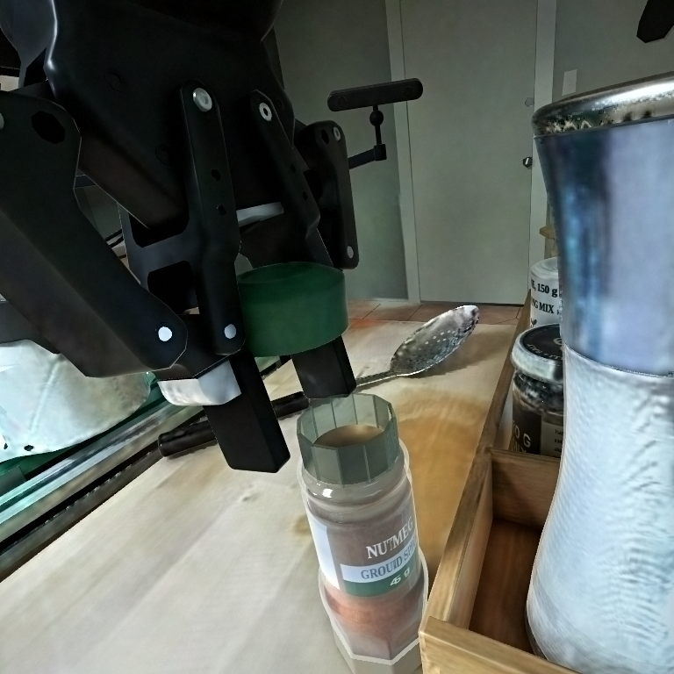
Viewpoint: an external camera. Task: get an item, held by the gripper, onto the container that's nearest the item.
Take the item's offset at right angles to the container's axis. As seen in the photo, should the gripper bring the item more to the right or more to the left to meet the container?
It should bring it more to the right.
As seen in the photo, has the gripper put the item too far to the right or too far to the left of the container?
It has put it too far to the left.
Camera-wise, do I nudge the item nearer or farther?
nearer
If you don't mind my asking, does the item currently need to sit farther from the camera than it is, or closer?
closer
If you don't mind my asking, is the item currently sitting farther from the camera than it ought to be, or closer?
farther
